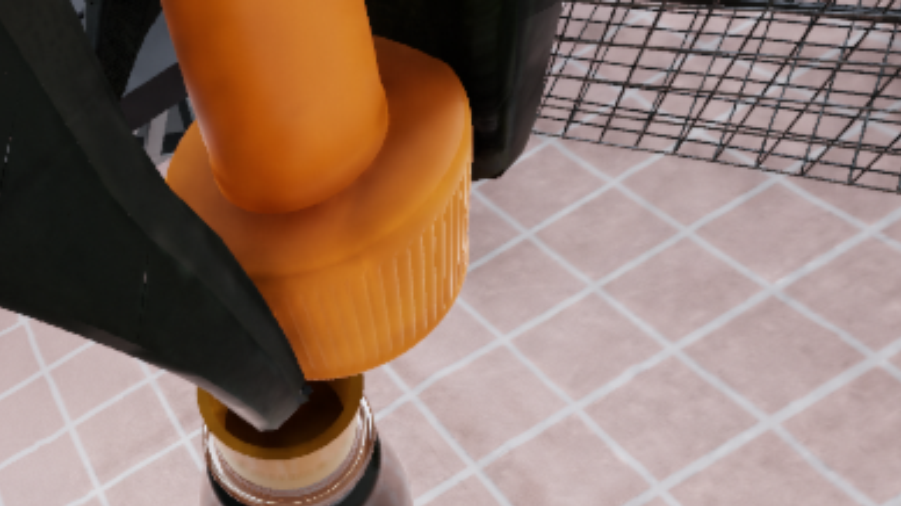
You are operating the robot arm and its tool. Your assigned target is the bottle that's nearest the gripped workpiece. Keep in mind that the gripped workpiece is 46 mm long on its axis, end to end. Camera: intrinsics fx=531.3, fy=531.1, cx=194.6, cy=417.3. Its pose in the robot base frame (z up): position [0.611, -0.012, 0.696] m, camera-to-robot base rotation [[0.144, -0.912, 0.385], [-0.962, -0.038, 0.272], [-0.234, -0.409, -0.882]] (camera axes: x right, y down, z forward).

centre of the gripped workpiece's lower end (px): [330, 270]
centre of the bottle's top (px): [276, 381]
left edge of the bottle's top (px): [195, 391]
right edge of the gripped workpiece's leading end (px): [466, 234]
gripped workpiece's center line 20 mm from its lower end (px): [293, 145]
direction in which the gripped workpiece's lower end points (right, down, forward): [0.39, 0.36, 0.84]
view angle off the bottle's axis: 29 deg
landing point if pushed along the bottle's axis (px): [331, 338]
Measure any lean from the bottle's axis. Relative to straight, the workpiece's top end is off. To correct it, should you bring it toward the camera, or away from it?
away
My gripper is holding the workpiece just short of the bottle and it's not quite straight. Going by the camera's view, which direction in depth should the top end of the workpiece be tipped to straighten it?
Away from the camera
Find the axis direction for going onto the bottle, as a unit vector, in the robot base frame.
[0.00, 0.00, -1.00]
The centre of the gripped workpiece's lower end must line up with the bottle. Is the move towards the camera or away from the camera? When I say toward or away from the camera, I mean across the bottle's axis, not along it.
towards
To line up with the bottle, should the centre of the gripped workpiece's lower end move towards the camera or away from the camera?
towards
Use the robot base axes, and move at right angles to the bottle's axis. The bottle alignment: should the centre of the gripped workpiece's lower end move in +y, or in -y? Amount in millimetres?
7.7 mm +y
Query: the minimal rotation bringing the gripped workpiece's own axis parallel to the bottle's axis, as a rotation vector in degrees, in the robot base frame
[9, 3, 0]
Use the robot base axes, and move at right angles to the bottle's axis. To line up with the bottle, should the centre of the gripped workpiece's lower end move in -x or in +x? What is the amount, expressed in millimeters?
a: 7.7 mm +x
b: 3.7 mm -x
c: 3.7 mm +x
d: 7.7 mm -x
d
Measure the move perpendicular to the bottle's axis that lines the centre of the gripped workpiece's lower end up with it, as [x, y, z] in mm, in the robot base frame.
[-7.7, 7.7, 0.0]
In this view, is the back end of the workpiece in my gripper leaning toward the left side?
Yes
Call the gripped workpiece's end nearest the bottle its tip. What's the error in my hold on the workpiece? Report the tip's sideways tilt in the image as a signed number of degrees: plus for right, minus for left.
10°
